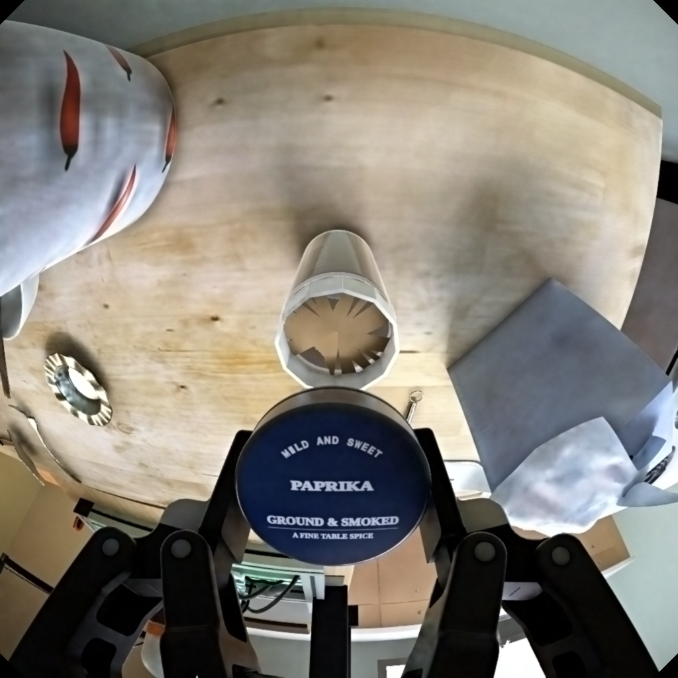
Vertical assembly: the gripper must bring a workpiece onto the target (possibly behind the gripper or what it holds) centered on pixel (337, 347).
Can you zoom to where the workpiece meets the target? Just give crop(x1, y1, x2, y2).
crop(80, 220, 470, 610)
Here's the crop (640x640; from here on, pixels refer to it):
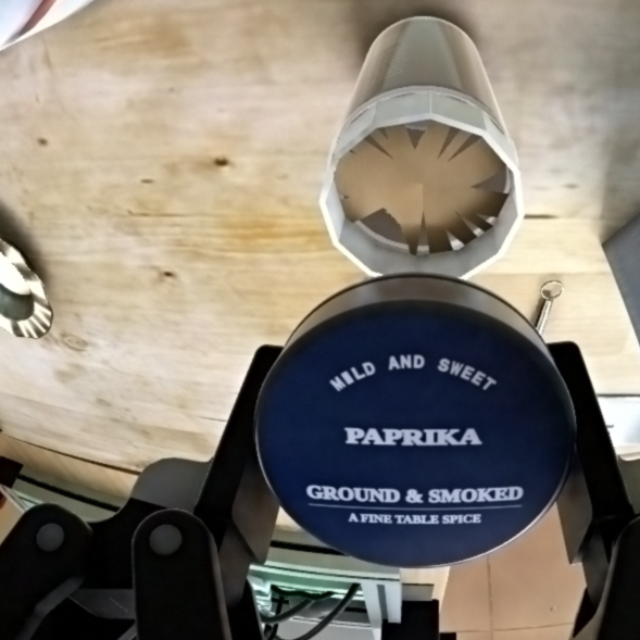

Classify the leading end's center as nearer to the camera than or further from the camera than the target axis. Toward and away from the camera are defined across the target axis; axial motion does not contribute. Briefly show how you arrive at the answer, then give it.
Leading end at (415, 410), target at (422, 209)
Gap along the axis ≈ 41.4 mm
Pushed straight on, it lands at (419, 266)
Its miss has a component of 57.0 px further from the camera
Scale that way ≈ 3.54 px/mm
Offset = 57.0 / 3.54 = 16.1 mm
Final answer: Further

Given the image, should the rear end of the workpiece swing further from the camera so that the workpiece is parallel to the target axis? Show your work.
If it were straight, the workpiece would be seen about 55° from end-on
It's seen about 28° from end-on
Its rear end leans 55 - 28 = 27° nearer to the camera, so its leading end points further from the camera
Final answer: Yes
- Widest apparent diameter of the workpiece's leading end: 284 px
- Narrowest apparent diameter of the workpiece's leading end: 246 px
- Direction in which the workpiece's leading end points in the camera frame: [0.01, -0.08, 1.00]
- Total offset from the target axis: 16.1 mm
